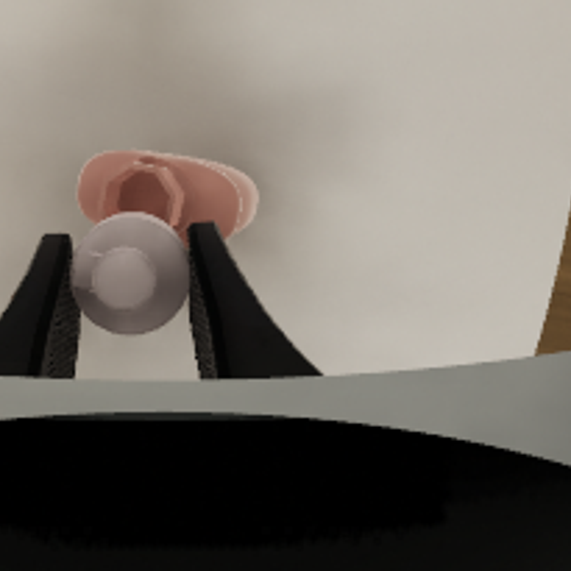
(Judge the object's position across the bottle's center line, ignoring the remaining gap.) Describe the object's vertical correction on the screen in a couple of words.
Move it up
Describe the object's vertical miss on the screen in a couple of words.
Too far down
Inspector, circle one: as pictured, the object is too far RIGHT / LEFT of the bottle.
Right
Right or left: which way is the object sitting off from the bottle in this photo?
right
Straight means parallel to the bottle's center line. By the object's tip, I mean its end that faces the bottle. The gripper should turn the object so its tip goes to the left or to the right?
So the tip goes to the right.
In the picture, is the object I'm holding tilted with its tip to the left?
Yes
